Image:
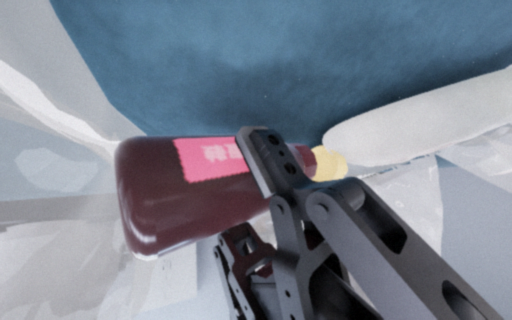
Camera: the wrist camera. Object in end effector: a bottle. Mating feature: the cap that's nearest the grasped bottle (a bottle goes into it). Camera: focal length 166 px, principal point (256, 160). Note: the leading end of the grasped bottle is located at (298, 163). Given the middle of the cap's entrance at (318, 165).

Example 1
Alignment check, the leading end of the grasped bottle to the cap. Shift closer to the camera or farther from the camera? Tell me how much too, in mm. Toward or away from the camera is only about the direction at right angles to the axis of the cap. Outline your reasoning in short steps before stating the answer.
Leading end at (298, 163), cap at (318, 165)
Gap along the axis ≈ 39.7 mm
Pushed straight in, it lands at (325, 168)
Its miss has a component of 6.9 px closer to the camera
Scale that way ≈ 0.83 px/mm
Offset = 6.9 / 0.83 = 8.3 mm
Final answer: farther, 8.3 mm
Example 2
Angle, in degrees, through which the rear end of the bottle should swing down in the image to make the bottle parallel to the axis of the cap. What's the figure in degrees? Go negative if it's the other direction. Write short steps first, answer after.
Leading end at (298, 163)
50 mm back along its center line: (255, 172)
If it were straight, that would be at (251, 155)
The difference has a component of 15.9 px down in the image
At about 1.37 px/mm, that's 15.9 / 1.37 = 11.6 mm
Its rear end leans asin(11.6 / 50) = 13° that way, so its leading end points up in the image
Final answer: -13
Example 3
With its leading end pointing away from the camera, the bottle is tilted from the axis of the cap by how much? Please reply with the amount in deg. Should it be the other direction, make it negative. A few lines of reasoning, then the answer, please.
Leading end at (298, 163)
50 mm back along its center line: (255, 172)
If it were straight, that would be at (251, 155)
The difference has a component of 4.3 px closer to the camera
At about 0.74 px/mm, that's 4.3 / 0.74 = 5.8 mm
Its rear end leans asin(5.8 / 50) = 7° that way, so its leading end points farther from the camera
Final answer: 7
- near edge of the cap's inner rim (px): (335, 167)
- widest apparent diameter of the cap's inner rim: 36 px
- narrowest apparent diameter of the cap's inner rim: 31 px
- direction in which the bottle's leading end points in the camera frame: [0.78, -0.12, 0.62]
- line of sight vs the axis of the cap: 36°
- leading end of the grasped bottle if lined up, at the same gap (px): (292, 160)
